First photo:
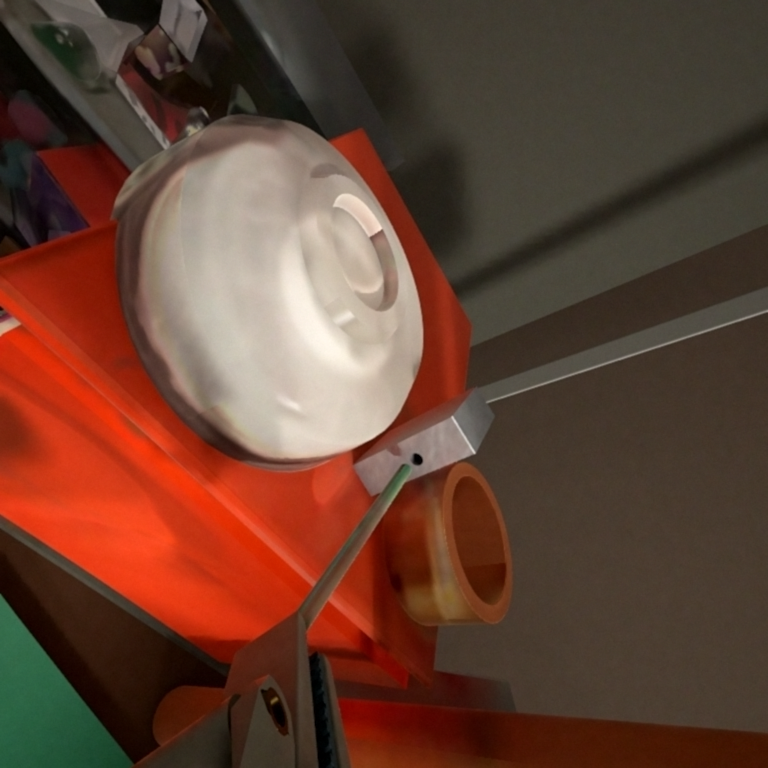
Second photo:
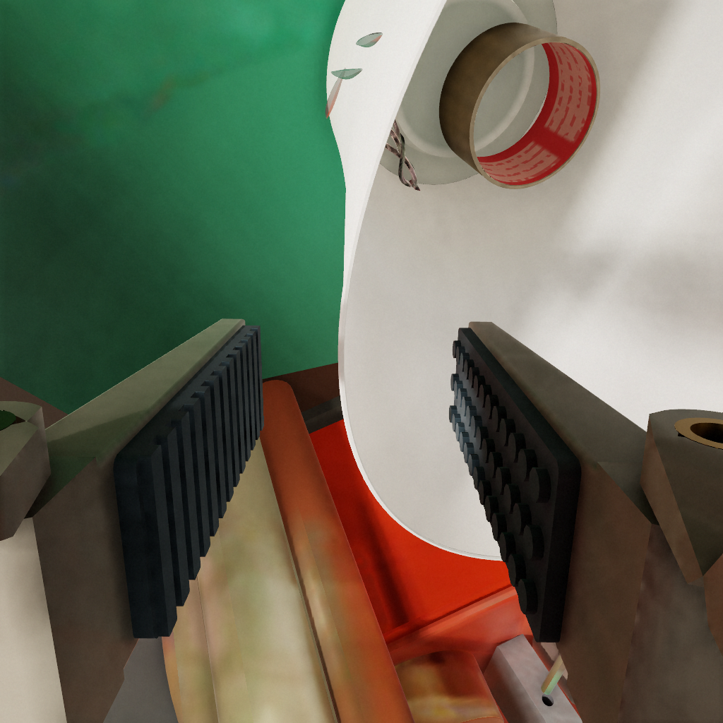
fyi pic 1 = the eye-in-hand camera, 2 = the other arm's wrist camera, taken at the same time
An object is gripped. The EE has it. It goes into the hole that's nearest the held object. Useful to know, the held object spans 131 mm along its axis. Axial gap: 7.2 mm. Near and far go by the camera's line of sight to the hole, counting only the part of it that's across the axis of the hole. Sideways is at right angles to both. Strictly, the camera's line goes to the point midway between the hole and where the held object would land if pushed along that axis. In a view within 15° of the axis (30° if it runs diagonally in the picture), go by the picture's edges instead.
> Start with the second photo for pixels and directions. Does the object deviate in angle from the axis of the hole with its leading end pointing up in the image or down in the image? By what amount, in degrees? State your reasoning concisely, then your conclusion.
Leading end at (546, 689)
30 mm back along its center line: (556, 671)
If it were straight, that would be at (559, 669)
The difference has a component of 1.4 px down in the image
At about 1.72 px/mm, that's 1.4 / 1.72 = 0.8 mm
Its tail end leans asin(0.8 / 30) = 2° that way, so its leading end points up in the image
Answer: up, 2°

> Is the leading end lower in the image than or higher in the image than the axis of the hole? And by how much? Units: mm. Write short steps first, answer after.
Leading end at (546, 689), hole at (547, 700)
Gap along the axis ≈ 7.2 mm
Pushed straight in, it lands at (543, 693)
Its miss has a component of 6.4 px up in the image
Scale that way ≈ 1.66 px/mm
Offset = 6.4 / 1.66 = 3.9 mm
Answer: higher, 3.9 mm

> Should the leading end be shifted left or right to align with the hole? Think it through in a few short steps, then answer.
Leading end at (546, 689), hole at (547, 700)
Gap along the axis ≈ 7.2 mm
Pushed straight in, it lands at (543, 693)
Its miss has a component of 3.3 px left
Scale that way ≈ 1.46 px/mm
Offset = 3.3 / 1.46 = 2.3 mm
Answer: right

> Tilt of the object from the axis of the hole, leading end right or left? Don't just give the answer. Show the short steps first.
Leading end at (546, 689)
30 mm back along its center line: (556, 671)
If it were straight, that would be at (559, 669)
The difference has a component of 2.4 px left
At about 1.55 px/mm, that's 2.4 / 1.55 = 1.5 mm
Its tail end leans asin(1.5 / 30) = 3° that way, so its leading end points right
Answer: right
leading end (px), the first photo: (405, 468)
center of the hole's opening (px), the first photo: (416, 459)
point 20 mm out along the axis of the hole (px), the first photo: (402, 476)
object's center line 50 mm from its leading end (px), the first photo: (365, 528)
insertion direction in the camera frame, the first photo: [0.44, -0.28, 0.86]
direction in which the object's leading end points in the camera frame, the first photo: [0.40, -0.33, 0.85]
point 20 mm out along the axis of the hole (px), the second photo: (556, 687)
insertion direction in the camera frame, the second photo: [-0.07, 0.77, 0.63]
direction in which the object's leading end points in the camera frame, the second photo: [-0.02, 0.76, 0.65]
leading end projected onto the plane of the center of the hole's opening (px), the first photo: (410, 462)
